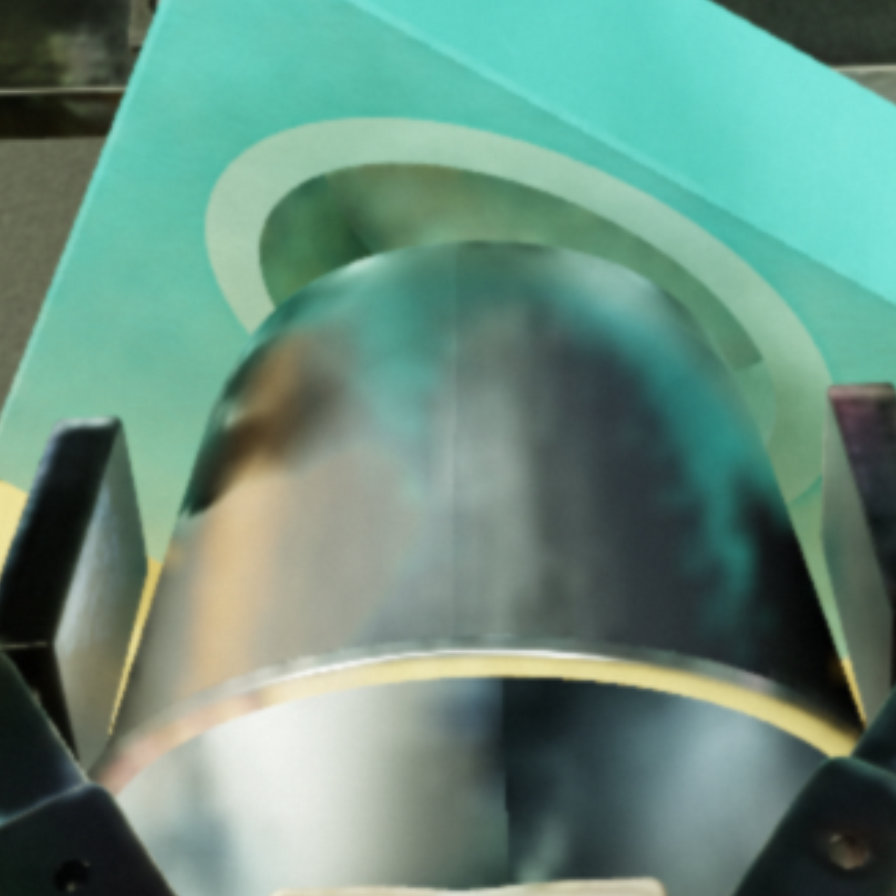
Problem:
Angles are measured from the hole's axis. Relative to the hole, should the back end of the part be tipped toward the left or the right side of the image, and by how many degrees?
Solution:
Toward the left side, 20 degrees
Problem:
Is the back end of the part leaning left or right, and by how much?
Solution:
Right, 20°
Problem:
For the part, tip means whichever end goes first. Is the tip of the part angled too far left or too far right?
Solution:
Too far left
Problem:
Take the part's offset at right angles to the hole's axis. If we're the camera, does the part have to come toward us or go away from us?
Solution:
away from us
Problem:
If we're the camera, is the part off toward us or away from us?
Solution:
toward us
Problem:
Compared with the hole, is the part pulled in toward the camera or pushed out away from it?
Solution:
Pulled in
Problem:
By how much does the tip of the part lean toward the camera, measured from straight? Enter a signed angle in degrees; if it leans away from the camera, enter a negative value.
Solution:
-10°
